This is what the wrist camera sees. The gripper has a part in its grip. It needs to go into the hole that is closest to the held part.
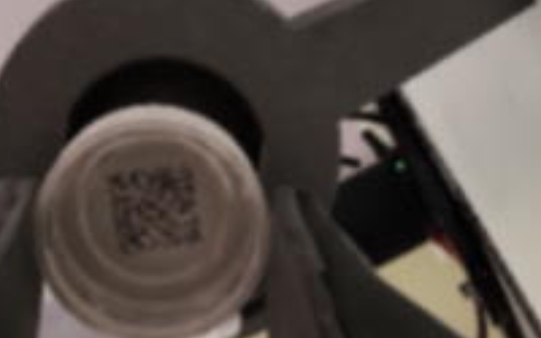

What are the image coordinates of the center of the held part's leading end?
(155,207)

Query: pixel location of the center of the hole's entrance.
(162,159)

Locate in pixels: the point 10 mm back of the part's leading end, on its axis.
(152,227)

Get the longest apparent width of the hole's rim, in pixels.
205

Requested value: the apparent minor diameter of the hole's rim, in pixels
196

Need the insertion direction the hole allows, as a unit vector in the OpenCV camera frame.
[-0.02, -0.38, 0.93]

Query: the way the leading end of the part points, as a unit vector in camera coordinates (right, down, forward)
[-0.03, -0.32, 0.95]

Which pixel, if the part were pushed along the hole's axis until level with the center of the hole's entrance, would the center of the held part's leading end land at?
(160,160)
